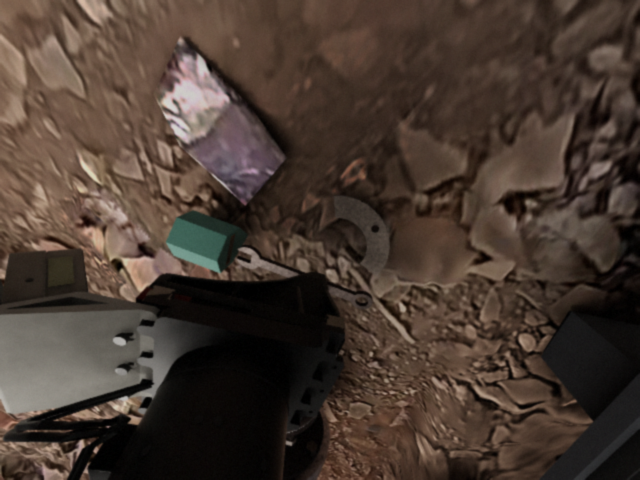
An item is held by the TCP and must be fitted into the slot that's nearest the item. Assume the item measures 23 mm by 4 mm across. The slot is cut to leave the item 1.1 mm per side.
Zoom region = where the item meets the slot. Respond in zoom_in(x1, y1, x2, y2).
zoom_in(220, 190, 320, 290)
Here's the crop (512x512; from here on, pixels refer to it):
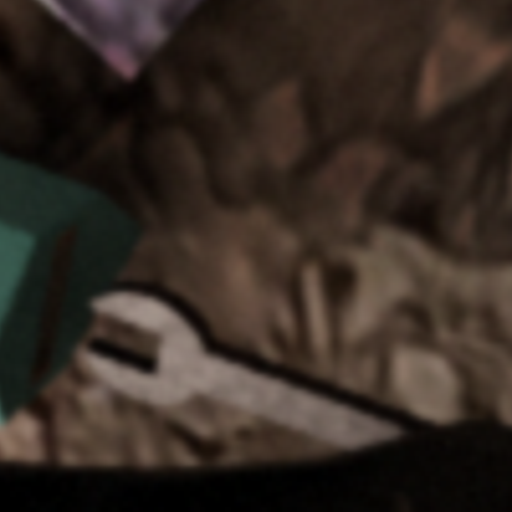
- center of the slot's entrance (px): [52, 308]
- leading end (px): [91, 321]
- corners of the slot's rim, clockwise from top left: [55, 250], [74, 236], [50, 361], [32, 378]
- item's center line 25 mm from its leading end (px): [229, 374]
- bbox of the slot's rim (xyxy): [32, 236, 74, 378]
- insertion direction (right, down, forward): [-0.94, -0.35, 0.03]
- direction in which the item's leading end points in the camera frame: [-0.94, -0.35, 0.02]
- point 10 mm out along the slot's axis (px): [108, 329]
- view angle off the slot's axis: 71°
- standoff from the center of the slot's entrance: 6.4 mm
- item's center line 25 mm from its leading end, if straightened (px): [229, 373]
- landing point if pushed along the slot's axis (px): [56, 308]
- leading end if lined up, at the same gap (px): [88, 321]

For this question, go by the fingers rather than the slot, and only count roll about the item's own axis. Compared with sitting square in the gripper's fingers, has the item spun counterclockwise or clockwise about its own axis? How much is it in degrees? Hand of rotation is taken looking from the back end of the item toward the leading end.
10° counterclockwise

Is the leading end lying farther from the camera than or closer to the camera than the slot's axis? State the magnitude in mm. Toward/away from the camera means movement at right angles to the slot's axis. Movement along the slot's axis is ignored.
Can't tell exactly from this view: probably between 5.0 mm closer and 6.0 mm farther. I'd look again from closer, or from another side.
